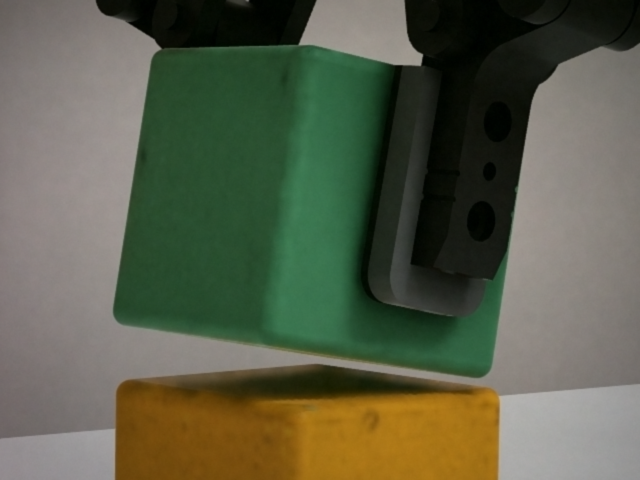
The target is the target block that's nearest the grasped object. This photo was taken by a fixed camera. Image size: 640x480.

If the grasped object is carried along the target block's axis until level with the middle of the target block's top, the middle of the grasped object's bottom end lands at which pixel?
(297, 383)
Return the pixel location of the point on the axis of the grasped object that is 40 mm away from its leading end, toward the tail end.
(333, 116)
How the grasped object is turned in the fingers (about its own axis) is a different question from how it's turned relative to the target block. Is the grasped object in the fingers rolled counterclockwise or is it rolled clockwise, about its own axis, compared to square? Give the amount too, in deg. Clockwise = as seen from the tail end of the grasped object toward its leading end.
clockwise, 7°
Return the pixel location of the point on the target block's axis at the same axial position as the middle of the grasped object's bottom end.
(308, 351)
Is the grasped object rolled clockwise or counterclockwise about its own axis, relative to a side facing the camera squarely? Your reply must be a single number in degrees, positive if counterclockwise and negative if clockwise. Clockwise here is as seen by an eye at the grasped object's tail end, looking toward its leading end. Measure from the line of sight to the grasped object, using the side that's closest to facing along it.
36
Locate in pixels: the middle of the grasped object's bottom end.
(298, 352)
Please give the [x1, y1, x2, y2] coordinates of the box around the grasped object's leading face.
[106, 323, 494, 381]
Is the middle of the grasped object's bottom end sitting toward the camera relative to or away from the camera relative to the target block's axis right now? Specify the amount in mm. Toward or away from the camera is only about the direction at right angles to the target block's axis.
toward, 1 mm
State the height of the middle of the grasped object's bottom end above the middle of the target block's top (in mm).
5 mm
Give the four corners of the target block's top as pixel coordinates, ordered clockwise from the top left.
(112, 378), (317, 361), (503, 387), (296, 408)
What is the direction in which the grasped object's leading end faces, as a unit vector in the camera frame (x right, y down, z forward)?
[-0.15, 0.99, -0.05]
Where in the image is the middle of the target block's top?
(307, 383)
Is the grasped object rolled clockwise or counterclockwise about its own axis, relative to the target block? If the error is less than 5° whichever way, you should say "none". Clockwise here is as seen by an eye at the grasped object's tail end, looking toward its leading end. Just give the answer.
clockwise
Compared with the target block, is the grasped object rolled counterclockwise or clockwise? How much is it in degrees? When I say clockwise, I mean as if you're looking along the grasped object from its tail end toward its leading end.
clockwise, 6°
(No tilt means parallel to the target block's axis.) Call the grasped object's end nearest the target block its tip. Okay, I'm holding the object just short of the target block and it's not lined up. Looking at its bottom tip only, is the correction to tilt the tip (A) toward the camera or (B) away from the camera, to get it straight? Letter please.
B
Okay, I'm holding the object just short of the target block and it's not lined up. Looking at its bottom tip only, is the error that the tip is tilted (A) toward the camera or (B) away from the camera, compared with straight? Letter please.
A
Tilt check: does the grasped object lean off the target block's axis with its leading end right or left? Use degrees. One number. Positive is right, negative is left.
-8
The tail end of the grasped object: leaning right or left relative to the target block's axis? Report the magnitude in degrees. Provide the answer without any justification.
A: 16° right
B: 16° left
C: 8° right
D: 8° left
C
